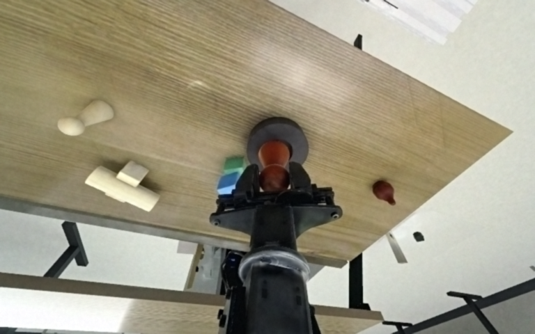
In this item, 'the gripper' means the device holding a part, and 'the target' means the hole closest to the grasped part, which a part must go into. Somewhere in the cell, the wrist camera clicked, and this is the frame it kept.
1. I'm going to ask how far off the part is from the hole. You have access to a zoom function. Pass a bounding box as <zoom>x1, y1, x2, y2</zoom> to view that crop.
<zoom>200, 90, 340, 230</zoom>
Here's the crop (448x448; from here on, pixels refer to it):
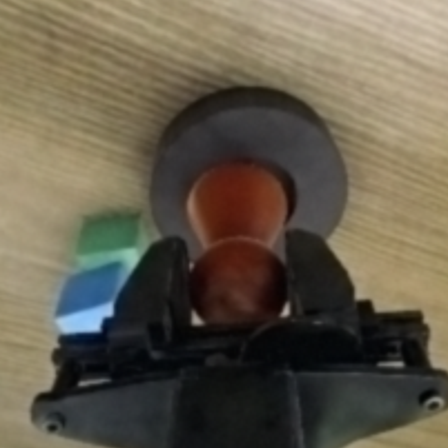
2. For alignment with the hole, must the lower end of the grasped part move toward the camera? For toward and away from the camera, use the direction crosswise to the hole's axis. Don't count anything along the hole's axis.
no
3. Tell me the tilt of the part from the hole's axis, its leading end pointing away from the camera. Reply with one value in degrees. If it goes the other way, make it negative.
6
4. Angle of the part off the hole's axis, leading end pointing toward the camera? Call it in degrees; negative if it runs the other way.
-6
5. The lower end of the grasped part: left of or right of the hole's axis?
left
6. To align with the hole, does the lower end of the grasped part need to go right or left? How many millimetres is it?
right, 5.4 mm
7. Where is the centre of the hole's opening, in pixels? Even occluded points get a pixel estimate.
(249, 200)
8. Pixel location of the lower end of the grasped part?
(237, 207)
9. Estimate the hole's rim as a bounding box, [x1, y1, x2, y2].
[200, 157, 297, 239]
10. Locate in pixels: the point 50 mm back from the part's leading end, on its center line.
(238, 275)
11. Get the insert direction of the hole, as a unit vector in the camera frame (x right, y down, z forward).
[-0.04, -0.59, 0.81]
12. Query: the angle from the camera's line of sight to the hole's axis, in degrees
32°
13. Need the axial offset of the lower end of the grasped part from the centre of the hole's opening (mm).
20.5 mm
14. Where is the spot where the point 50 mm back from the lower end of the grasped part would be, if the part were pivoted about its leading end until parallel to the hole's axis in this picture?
(247, 287)
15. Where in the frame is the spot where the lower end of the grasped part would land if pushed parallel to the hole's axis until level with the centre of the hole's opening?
(233, 181)
